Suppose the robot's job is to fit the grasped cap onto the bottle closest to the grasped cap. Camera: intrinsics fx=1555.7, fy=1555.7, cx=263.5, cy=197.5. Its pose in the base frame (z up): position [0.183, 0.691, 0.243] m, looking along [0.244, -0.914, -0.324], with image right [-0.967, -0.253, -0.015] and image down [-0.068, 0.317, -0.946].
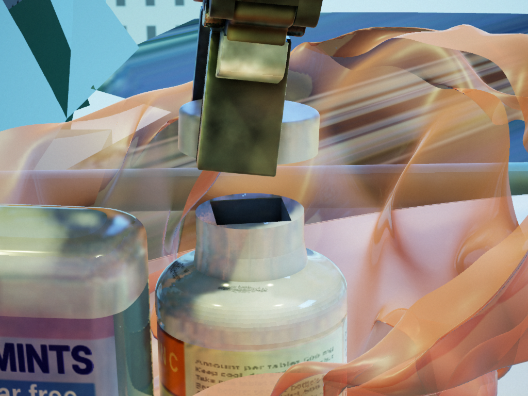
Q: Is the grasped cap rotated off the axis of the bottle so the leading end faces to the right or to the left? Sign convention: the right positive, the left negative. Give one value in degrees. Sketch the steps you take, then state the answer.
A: Leading end at (248, 149)
10 mm back along its center line: (249, 114)
If it were straight, that would be at (247, 114)
The difference has a component of 1.9 px to the right
At about 3.58 px/mm, that's 1.9 / 3.58 = 0.5 mm
Its top leans asin(0.5 / 10) = 3° that way, so its leading end points to the left
Answer: -3

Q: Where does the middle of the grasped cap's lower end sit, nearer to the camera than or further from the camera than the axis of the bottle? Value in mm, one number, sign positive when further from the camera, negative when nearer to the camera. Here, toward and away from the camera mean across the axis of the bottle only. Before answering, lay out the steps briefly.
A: Leading end at (248, 149), bottle at (249, 210)
Gap along the axis ≈ 18.4 mm
Pushed straight on, it lands at (249, 210)
Its miss has a component of 0.1 px nearer to the camera
Scale that way ≈ 1.16 px/mm
Offset = 0.1 / 1.16 = 0.1 mm
Answer: -0.1

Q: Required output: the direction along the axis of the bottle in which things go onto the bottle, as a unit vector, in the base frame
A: [0.00, 0.00, -1.00]

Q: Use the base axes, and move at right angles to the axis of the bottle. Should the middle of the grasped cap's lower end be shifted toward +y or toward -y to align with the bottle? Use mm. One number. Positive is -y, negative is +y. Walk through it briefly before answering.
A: Move to the right ≈ 0.2 mm, along [-0.96, -0.27, 0.00]
Move further from the camera ≈ 0.1 mm, along [0.27, -0.96, 0.00]
y: 0.2 × -0.27 + 0.1 × -0.96 = -0.2 mm
Answer: 0.2

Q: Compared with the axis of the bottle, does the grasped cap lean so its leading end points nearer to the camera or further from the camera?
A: nearer

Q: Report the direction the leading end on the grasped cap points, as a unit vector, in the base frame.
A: [0.03, 0.09, -1.00]
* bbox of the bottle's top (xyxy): [194, 192, 304, 229]
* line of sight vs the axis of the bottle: 71°
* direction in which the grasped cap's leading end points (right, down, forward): [-0.04, 0.97, 0.25]
